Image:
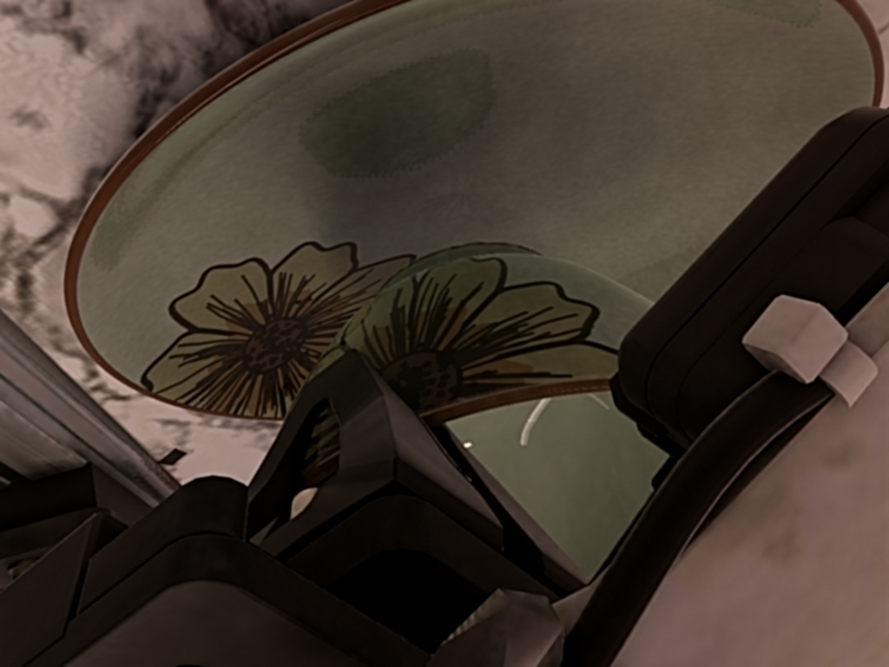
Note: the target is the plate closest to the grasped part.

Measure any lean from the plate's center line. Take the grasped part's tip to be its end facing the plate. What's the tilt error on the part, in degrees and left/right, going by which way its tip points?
3.0° right
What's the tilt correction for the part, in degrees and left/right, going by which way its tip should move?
3.0° left
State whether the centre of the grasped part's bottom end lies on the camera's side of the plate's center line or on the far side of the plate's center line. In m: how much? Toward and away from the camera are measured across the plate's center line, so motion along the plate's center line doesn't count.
0.0095 m to the far side
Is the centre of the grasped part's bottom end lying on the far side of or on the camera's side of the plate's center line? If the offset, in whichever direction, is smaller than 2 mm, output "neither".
far side
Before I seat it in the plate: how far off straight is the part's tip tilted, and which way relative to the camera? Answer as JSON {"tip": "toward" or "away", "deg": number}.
{"tip": "away", "deg": 12.0}
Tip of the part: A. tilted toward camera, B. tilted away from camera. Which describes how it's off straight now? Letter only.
B
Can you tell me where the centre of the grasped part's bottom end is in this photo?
(465, 304)
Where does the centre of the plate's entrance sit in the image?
(488, 259)
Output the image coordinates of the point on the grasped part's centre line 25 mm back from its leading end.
(485, 385)
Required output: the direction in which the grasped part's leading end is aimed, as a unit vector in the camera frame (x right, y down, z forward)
[-0.18, -0.80, 0.57]
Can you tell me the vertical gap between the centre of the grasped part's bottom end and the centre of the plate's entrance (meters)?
0.0056
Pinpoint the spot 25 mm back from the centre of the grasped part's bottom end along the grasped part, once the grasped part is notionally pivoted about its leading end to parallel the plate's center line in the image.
(493, 391)
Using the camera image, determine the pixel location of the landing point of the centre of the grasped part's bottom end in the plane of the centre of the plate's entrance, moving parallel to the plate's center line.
(459, 286)
